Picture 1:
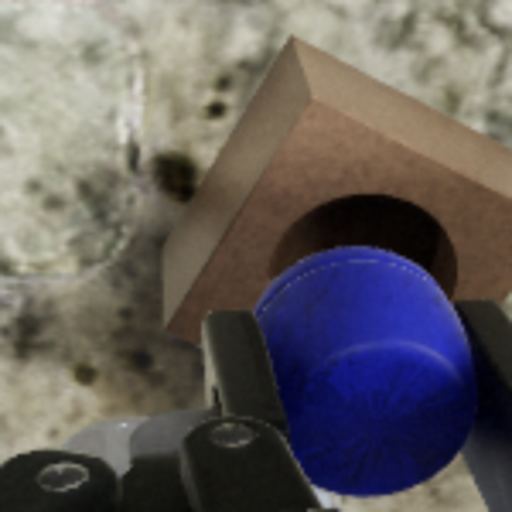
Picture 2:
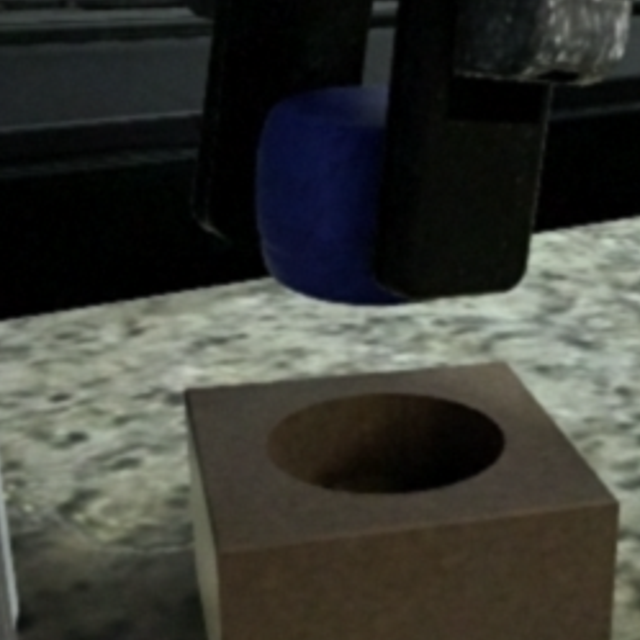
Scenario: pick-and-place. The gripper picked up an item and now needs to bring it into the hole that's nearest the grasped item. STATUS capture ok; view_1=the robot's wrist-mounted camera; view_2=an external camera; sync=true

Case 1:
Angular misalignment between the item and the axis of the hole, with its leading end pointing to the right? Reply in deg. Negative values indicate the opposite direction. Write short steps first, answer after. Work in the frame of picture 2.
Leading end at (379, 272)
20 mm back along its center line: (377, 125)
If it were straight, that would be at (378, 124)
The difference has a component of 1.2 px to the left
At about 7.81 px/mm, that's 1.2 / 7.81 = 0.2 mm
Its rear end leans asin(0.2 / 20) = 1° that way, so its leading end points to the right
So: +1

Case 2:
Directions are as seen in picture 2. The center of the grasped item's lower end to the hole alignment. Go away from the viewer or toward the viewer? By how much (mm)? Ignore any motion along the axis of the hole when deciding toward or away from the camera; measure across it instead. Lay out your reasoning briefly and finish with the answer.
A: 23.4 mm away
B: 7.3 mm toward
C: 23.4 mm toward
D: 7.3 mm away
Picture 2: leading end at (379, 272), hole at (387, 439)
Picture 1: leading end at (346, 327), hole at (361, 279)
Let g be the gap along the axis, d the offset away from picture 2's camera, and s the offset to the right in picture 2
s ≈ -0.8 mm
In picture 2 it looks 22.7 mm out along the axis: 0.91 g + 0.42 d = 22.7
In picture 1 it looks 6.2 mm out along the axis: 0.52 g - 0.73 d - 0.43 s = 6.2
Solving: g = 21.6 mm, d = 7.3 mm
So: B

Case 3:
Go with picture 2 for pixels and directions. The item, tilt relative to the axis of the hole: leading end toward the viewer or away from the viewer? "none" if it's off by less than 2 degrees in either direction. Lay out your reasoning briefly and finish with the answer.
If it were straight, the item would be seen about 72° from end-on
It's seen about 71° from end-on
Its rear end leans 72 - 71 = 1° toward the viewer, so its leading end points away from the viewer
So: none
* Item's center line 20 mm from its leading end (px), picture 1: (370, 410)
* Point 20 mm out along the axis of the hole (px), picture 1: (383, 344)
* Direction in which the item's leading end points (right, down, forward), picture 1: [-0.02, -0.43, 0.90]
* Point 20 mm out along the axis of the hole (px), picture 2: (386, 300)
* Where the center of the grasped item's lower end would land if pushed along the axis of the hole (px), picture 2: (381, 417)
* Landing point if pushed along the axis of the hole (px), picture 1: (326, 258)
